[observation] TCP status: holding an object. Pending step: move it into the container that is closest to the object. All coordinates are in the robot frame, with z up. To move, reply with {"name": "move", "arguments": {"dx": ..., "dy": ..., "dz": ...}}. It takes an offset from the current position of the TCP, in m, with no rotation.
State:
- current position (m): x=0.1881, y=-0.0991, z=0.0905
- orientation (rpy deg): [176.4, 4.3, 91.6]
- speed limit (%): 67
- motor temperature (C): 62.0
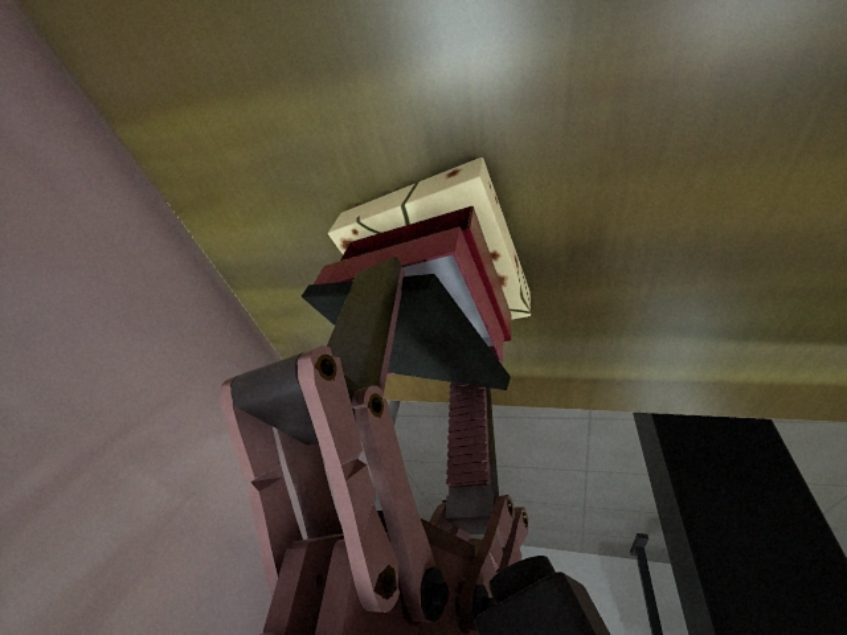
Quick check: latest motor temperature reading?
62.0 C

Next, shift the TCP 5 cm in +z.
{"name": "move", "arguments": {"dx": 0.0000, "dy": 0.0000, "dz": 0.0500}}
